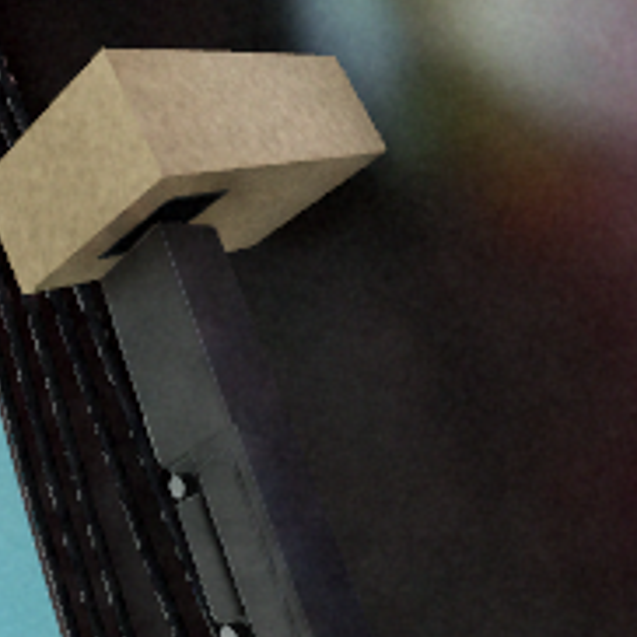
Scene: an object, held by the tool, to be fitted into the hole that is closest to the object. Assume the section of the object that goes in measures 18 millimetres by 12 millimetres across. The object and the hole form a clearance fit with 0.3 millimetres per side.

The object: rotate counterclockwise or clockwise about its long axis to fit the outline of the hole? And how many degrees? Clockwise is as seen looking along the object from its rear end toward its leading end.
2° clockwise

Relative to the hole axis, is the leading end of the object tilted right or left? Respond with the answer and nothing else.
Right

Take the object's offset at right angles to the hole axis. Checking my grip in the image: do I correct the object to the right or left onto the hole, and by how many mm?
Right, 2.6 mm

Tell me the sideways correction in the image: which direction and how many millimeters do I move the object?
Right, 2.6 mm

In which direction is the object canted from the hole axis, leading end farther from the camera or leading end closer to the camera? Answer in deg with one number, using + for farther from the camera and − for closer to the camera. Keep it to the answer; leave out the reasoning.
10

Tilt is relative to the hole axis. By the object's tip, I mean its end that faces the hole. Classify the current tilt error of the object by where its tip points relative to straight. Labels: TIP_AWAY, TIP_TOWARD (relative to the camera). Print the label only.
TIP_AWAY

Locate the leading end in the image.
[155, 250]

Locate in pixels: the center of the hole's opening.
[162, 225]

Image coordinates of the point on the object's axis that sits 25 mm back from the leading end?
[206, 396]

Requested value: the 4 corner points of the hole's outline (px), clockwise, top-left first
[100, 257], [169, 200], [225, 192], [156, 246]

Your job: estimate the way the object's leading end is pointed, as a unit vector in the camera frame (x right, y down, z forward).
[-0.31, -0.84, 0.45]

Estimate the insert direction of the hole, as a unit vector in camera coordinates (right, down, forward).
[-0.42, -0.87, 0.27]

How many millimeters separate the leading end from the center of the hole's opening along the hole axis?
3.3 mm

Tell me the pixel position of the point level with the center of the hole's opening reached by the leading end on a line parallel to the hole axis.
[147, 232]

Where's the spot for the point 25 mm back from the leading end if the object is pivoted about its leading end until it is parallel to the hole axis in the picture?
[223, 394]

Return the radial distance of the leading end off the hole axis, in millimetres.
2.6

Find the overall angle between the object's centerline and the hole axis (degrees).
12
